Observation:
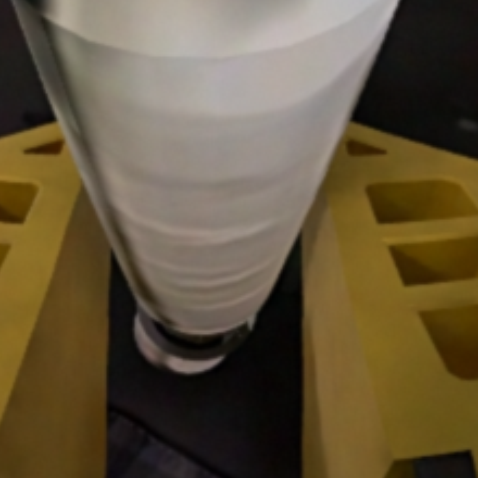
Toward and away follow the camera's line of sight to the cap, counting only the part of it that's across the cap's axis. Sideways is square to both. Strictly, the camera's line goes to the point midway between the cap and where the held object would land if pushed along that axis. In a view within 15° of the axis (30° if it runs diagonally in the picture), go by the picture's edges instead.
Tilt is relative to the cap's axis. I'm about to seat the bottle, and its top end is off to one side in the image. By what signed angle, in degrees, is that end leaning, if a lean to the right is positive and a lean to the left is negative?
-7°
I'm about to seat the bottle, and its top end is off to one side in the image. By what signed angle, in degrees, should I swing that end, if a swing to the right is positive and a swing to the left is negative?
7°
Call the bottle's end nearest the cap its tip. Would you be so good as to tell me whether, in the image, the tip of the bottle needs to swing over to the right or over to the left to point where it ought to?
It needs to swing 7° over to the left.
